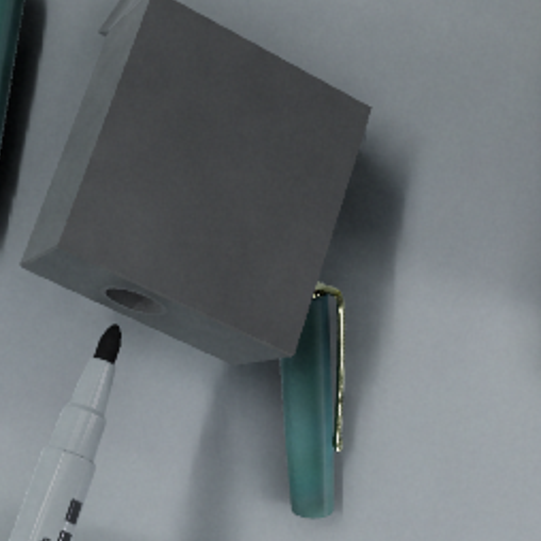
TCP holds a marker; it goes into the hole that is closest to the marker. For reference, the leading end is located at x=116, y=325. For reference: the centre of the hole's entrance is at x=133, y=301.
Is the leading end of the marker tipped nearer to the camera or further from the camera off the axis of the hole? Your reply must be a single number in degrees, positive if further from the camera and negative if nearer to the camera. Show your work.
If it were straight, the marker would be seen about 75° from end-on
It's seen about 74° from end-on
Its rear end leans 75 - 74 = 1° nearer to the camera, so its leading end points further from the camera
Answer: 1
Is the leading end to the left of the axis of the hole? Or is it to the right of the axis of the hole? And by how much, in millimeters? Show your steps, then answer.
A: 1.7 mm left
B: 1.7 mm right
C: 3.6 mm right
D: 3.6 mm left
Leading end at x=116, y=325, hole at x=133, y=301
Gap along the axis ≈ 6.1 mm
Pushed straight in, it lands at x=125, y=298
Its miss has a component of 8.3 px to the left
Scale that way ≈ 4.84 px/mm
Offset = 8.3 / 4.84 = 1.7 mm
Answer: A
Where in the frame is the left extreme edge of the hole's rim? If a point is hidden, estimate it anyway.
x=105, y=291
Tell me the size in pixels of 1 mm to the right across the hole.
4.8
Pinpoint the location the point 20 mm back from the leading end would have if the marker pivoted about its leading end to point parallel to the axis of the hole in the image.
x=84, y=414
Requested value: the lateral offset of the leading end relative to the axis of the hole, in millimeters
1.7 mm
